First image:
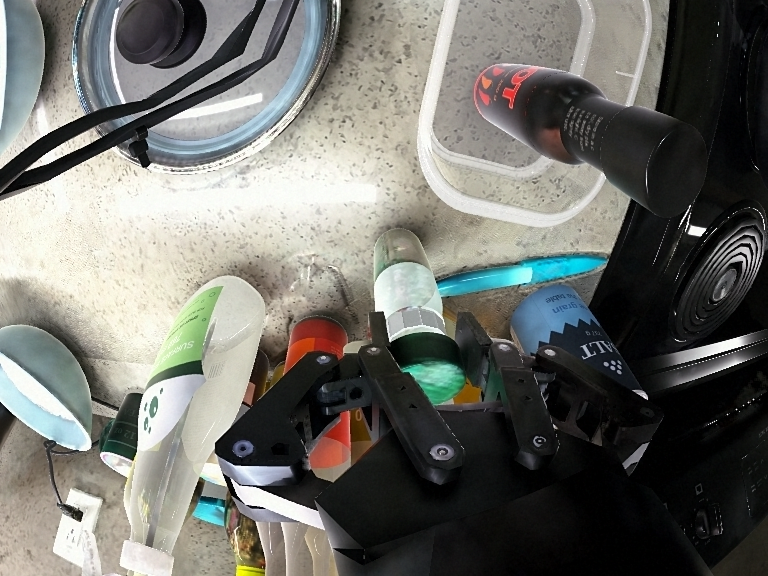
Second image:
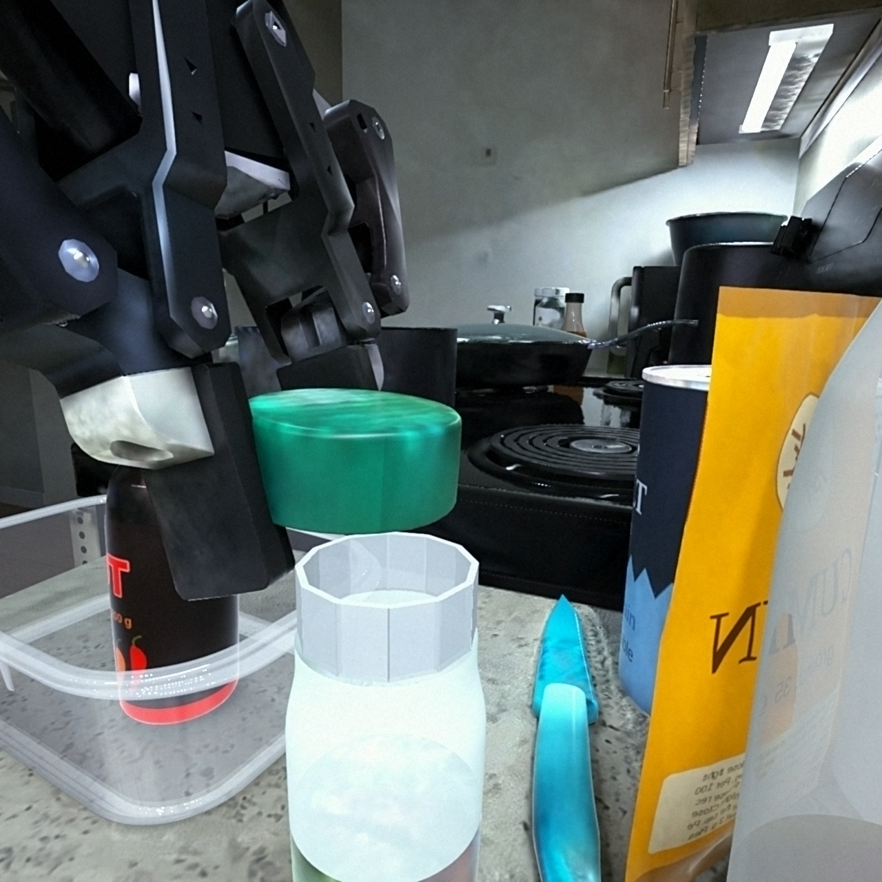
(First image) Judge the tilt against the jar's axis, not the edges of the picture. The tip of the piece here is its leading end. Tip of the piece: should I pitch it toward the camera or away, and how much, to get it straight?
Away, 4°

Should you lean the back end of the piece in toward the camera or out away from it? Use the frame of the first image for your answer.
toward

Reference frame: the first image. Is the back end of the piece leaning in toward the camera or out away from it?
away

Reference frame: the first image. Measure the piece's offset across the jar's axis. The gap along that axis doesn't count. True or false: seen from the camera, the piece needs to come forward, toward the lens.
False

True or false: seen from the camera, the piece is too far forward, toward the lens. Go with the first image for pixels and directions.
True

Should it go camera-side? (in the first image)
No.
